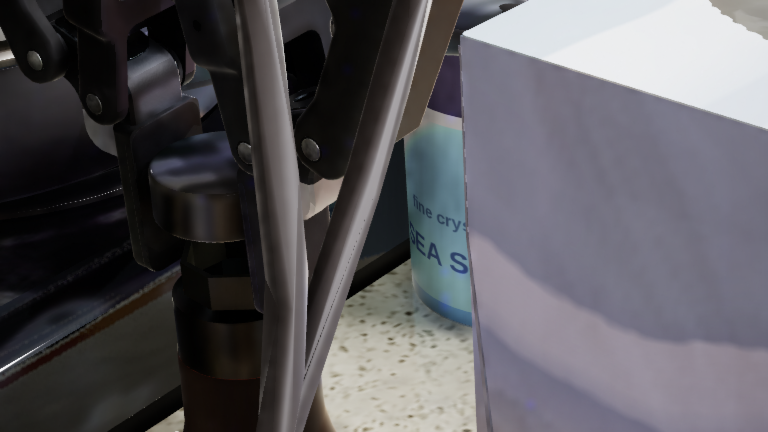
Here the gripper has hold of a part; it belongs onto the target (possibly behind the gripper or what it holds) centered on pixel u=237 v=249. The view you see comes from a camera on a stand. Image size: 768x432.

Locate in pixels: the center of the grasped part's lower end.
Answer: (225, 209)
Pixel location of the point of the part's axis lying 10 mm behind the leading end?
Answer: (221, 170)
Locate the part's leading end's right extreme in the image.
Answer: (297, 202)
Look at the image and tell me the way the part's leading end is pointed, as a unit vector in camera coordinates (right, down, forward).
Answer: [0.05, 0.88, 0.47]
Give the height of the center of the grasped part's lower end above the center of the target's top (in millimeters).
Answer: 14
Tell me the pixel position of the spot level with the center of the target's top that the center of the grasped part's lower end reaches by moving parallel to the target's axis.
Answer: (231, 261)
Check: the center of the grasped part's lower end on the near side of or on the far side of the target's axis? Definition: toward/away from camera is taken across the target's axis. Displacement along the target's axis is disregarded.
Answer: near side
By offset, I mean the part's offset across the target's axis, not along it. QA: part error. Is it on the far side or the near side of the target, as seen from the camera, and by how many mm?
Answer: Near side, 5 mm
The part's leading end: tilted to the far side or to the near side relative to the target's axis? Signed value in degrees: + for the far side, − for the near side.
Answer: -1
